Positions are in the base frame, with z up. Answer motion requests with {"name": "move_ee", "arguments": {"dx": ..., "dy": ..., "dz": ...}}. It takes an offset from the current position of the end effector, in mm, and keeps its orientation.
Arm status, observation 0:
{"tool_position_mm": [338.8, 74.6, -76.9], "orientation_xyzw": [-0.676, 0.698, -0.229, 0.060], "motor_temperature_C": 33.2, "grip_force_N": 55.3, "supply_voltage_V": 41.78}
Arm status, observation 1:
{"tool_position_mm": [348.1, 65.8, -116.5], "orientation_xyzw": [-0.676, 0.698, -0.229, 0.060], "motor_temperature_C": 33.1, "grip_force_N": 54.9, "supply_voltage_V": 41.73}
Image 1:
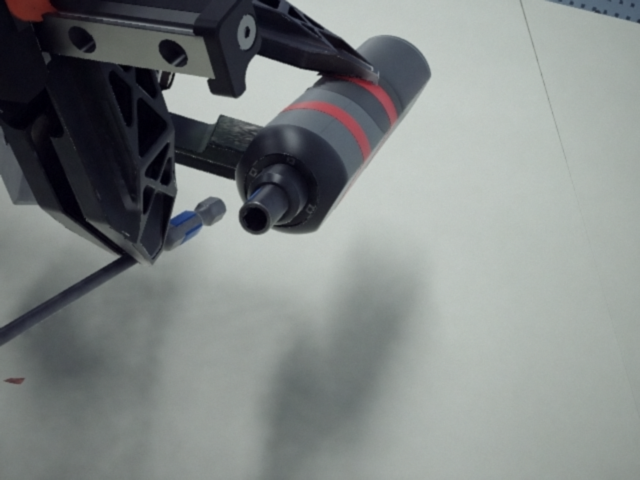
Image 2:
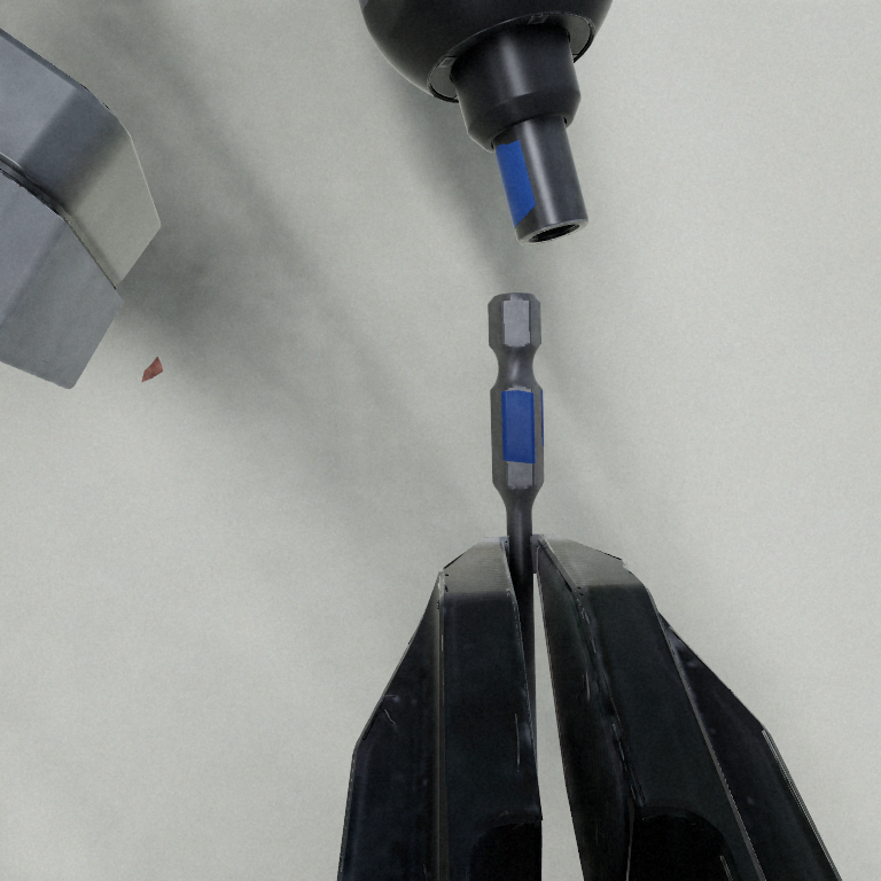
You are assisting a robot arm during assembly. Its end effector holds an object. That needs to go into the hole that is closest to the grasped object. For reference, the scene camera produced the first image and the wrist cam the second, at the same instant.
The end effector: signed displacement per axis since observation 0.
[9.3, -8.8, -39.6]
